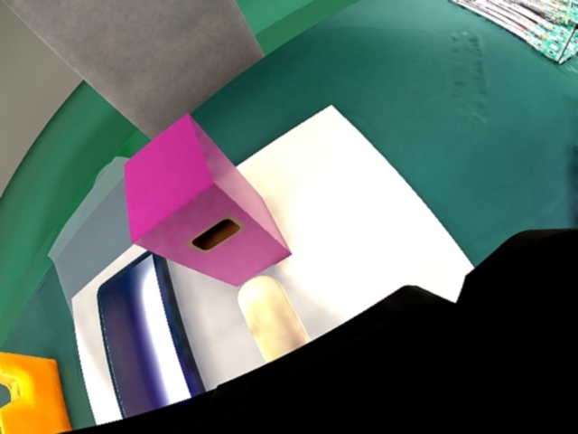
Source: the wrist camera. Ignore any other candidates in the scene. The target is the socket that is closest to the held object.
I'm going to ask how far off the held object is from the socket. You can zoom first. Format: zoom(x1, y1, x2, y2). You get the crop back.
zoom(140, 150, 350, 360)
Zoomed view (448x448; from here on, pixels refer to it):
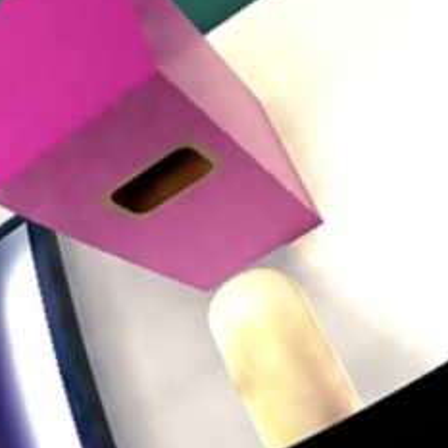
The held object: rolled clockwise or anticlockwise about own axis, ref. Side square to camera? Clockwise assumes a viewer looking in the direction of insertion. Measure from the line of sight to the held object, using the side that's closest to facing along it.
Anticlockwise
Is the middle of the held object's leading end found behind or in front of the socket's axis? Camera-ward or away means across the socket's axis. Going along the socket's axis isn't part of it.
Behind
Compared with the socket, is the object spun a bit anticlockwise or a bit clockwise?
clockwise
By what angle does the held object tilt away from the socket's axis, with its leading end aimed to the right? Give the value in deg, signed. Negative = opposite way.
-1
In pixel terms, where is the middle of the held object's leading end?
(243, 279)
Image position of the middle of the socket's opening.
(162, 182)
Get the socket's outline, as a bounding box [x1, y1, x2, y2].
[104, 142, 218, 217]
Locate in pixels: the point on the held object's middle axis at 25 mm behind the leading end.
(304, 406)
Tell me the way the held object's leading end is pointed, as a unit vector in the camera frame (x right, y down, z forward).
[-0.44, -0.74, 0.51]
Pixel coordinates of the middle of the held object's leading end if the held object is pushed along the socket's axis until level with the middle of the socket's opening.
(199, 178)
